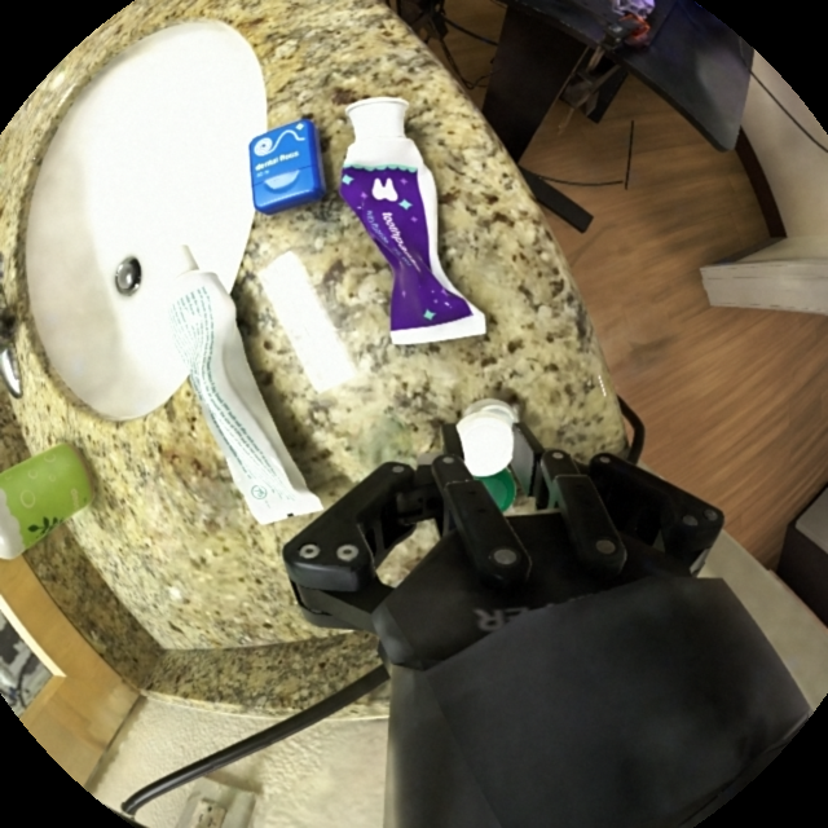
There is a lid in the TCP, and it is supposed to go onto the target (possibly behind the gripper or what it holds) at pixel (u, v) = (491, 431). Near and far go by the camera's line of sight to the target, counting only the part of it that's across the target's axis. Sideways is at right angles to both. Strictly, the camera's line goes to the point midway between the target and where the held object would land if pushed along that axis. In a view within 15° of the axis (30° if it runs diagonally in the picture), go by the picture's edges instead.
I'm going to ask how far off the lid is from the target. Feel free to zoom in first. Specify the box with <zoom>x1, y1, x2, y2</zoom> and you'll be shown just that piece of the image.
<zoom>420, 360, 560, 500</zoom>
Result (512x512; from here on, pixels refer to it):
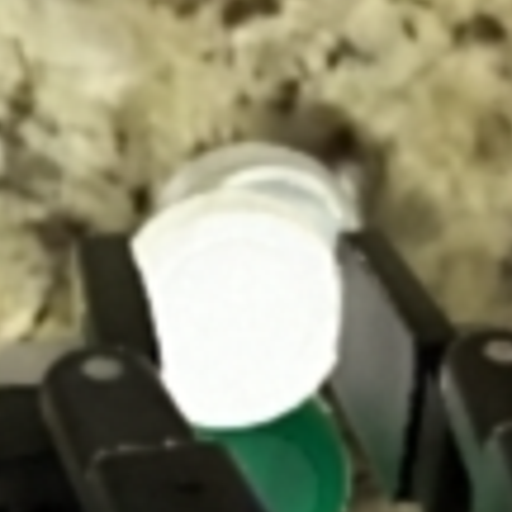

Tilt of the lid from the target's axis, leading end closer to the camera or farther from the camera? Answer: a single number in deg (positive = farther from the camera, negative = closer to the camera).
-3

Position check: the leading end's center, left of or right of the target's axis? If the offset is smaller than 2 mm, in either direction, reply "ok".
Left

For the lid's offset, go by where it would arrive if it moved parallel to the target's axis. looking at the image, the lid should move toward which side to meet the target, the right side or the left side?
the right side

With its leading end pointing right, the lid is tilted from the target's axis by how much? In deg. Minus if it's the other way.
-1
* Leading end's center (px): (225, 301)
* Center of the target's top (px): (261, 262)
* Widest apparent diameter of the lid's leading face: 230 px
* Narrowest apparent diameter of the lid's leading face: 210 px
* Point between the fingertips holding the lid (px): (226, 294)
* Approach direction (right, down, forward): [0.05, -0.27, 0.96]
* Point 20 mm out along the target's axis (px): (286, 312)
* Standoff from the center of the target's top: 7.8 mm
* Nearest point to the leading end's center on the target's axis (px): (270, 280)
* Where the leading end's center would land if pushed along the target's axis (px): (218, 282)
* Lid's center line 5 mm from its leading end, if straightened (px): (230, 314)
